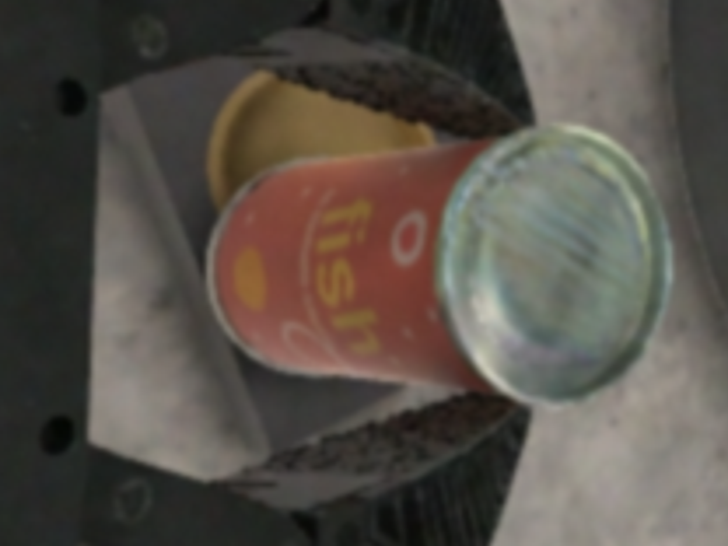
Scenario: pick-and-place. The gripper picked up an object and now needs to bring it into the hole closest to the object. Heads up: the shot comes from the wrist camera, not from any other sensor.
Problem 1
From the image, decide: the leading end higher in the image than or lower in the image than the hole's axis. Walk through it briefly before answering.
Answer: Leading end at (325, 265), hole at (335, 170)
Gap along the axis ≈ 7.8 mm
Pushed straight in, it lands at (308, 265)
Its miss has a component of 93.8 px toward the bottom of the picture
Scale that way ≈ 4.12 px/mm
Offset = 93.8 / 4.12 = 22.8 mm
Answer: Lower
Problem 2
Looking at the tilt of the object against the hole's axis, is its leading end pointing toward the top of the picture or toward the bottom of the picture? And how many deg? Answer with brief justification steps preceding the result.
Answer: Leading end at (325, 265)
50 mm back along its center line: (449, 265)
If it were straight, that would be at (452, 266)
The difference has a component of 1.9 px toward the top of the picture
At about 4.87 px/mm, that's 1.9 / 4.87 = 0.4 mm
Its back end leans asin(0.4 / 50) = 0° that way
Answer: 0 degrees
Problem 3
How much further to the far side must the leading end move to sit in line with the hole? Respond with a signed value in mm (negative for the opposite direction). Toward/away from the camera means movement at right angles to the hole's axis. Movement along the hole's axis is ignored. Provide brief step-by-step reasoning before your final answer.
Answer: Leading end at (325, 265), hole at (335, 170)
Gap along the axis ≈ 7.8 mm
Pushed straight in, it lands at (308, 265)
Its miss has a component of 32.1 px to the near side
Scale that way ≈ 4.14 px/mm
Offset = 32.1 / 4.14 = 7.8 mm
Answer: 7.8
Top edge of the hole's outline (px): (329, 65)
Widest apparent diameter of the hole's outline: 215 px
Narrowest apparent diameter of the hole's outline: 204 px
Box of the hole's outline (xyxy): [221, 65, 430, 275]
